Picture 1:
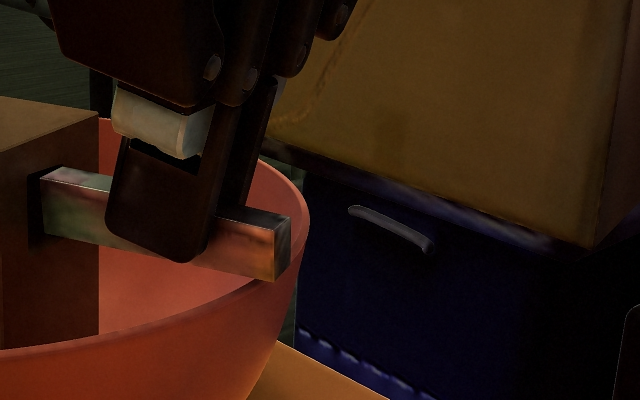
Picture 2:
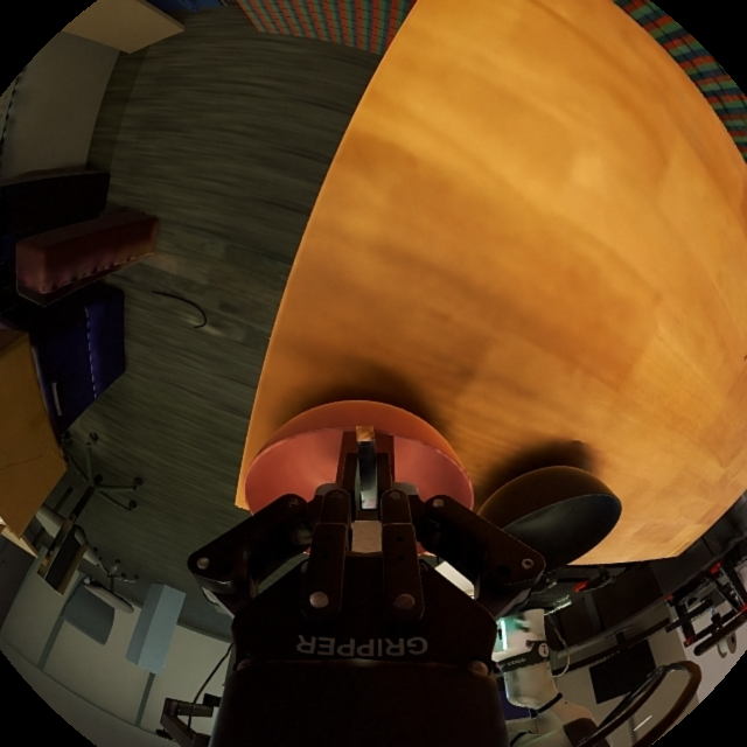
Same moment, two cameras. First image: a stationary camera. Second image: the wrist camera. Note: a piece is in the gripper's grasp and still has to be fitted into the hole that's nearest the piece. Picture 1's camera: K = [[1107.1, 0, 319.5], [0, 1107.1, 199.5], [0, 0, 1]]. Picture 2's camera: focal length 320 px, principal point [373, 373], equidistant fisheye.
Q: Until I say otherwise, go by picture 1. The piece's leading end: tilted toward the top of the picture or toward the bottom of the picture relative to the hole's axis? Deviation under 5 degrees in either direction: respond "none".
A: none
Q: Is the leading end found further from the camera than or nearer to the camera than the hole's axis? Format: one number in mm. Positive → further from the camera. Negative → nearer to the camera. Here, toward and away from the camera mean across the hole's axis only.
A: -1.5
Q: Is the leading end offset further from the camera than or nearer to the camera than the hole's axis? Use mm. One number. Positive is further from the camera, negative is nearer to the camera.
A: -1.5
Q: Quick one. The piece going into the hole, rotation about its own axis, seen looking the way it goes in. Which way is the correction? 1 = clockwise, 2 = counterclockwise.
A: 1
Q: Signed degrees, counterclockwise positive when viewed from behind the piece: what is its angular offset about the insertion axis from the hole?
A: +7
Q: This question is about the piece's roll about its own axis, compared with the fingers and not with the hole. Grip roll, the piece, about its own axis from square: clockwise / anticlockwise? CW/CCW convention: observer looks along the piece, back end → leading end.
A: anticlockwise
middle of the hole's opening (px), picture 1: [46, 208]
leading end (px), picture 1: [52, 198]
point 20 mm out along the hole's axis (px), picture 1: [123, 223]
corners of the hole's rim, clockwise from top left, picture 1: [26, 175], [64, 159], [64, 238], [28, 258]
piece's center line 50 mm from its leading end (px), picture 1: [251, 241]
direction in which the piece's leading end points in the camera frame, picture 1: [-0.93, -0.19, 0.32]
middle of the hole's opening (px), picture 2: [368, 498]
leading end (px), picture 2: [368, 500]
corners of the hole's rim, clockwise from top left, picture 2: [357, 487], [379, 487], [379, 510], [355, 510]
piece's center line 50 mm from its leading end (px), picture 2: [365, 443]
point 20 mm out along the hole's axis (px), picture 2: [366, 479]
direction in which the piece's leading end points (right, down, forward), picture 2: [0.02, 0.87, 0.50]
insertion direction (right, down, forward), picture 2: [0.03, 0.86, 0.51]
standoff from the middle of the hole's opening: 1.9 mm
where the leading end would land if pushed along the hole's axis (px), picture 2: [368, 502]
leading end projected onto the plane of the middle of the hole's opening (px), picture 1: [45, 196]
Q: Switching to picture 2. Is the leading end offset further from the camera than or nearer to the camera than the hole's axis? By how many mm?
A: nearer, 2.9 mm
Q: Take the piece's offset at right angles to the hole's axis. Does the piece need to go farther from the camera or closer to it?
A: Farther from the camera, by 2.9 mm.
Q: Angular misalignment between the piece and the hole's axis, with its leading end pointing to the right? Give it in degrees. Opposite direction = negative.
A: -1
